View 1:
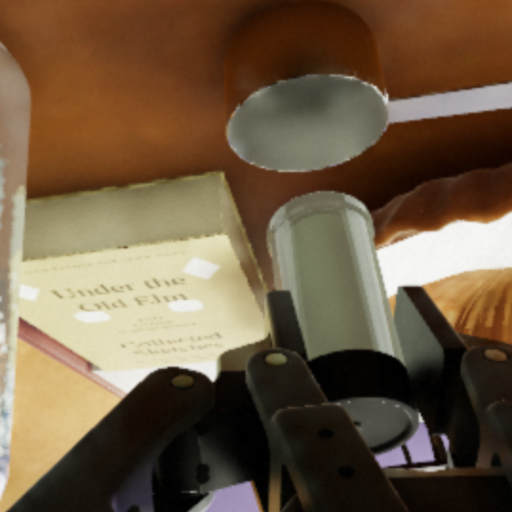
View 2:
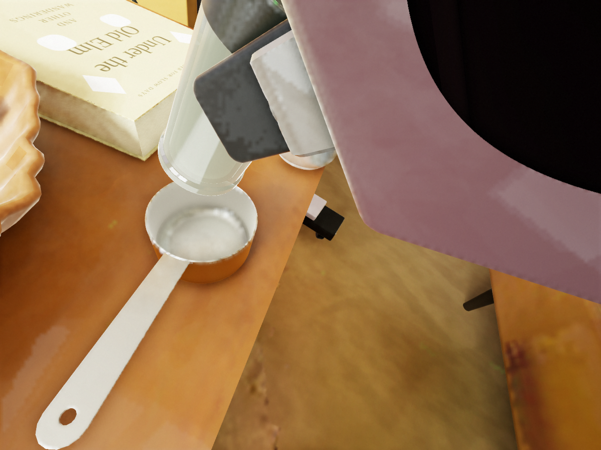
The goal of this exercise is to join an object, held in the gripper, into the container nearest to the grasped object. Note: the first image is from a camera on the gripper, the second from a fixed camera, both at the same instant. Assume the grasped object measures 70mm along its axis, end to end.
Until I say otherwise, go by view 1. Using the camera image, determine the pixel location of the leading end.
(319, 231)
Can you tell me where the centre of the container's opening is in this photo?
(307, 128)
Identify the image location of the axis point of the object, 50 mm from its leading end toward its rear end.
(342, 363)
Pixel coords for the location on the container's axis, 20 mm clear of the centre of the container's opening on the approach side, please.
(313, 181)
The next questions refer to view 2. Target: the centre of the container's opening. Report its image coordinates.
(204, 214)
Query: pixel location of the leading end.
(203, 159)
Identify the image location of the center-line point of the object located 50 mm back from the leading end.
(255, 57)
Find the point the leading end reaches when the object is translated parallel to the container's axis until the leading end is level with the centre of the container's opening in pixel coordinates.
(204, 214)
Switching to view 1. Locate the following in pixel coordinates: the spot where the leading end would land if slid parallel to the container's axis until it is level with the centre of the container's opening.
(307, 128)
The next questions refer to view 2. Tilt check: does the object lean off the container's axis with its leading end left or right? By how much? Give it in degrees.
left, 15.9°
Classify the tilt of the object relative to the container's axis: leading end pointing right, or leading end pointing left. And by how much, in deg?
left, 15.9°
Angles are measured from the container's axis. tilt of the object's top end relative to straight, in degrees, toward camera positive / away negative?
+12.3°
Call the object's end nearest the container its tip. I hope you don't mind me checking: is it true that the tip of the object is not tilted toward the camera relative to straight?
Yes
